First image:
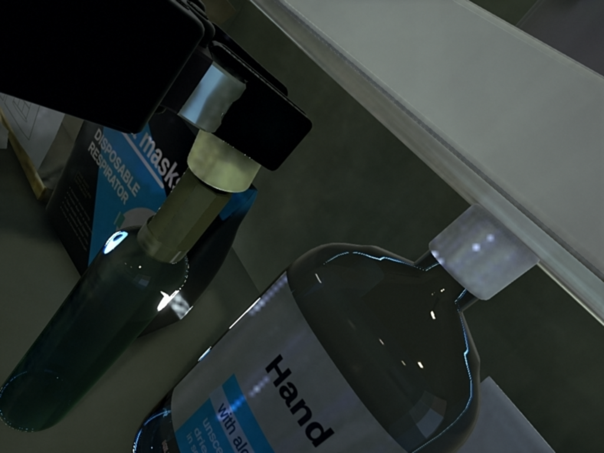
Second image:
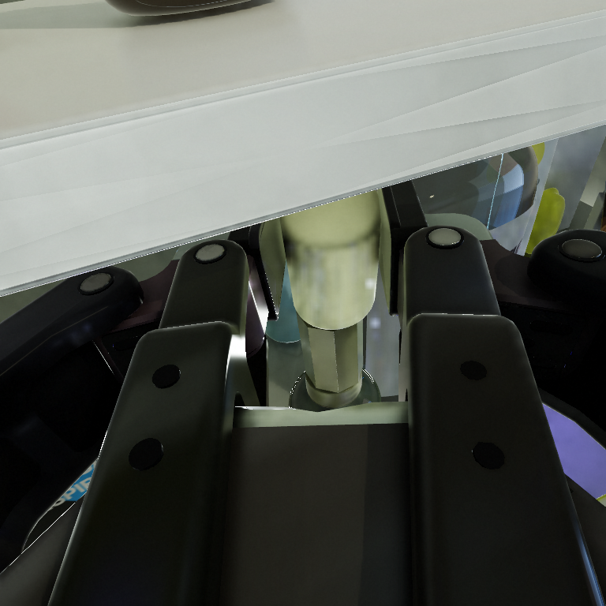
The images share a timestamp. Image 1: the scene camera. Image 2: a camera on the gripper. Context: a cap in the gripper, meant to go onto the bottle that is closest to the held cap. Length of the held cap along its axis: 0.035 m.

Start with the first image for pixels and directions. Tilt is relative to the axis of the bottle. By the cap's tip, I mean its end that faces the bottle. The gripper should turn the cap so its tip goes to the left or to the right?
So the tip goes to the left.
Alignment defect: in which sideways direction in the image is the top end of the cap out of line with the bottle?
Left
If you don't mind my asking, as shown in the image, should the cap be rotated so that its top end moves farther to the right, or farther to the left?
Its top end should move 10.2° farther to the right.
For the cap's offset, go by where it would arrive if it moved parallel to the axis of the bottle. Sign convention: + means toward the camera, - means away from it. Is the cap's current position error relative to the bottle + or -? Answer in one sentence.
The error is +.
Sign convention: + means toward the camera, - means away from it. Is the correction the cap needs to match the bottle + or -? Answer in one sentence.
The correction is -.
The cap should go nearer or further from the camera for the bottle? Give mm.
Further, 1.5 mm.
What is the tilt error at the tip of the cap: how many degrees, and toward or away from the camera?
4.3° away from the camera
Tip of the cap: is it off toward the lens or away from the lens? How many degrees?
Away from the lens, 4.3°
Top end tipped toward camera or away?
toward
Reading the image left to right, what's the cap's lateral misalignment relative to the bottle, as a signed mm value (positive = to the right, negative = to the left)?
+0.8 mm
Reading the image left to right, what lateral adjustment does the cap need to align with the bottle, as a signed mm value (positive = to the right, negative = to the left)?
-0.8 mm
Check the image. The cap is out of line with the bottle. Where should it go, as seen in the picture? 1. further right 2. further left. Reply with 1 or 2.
2
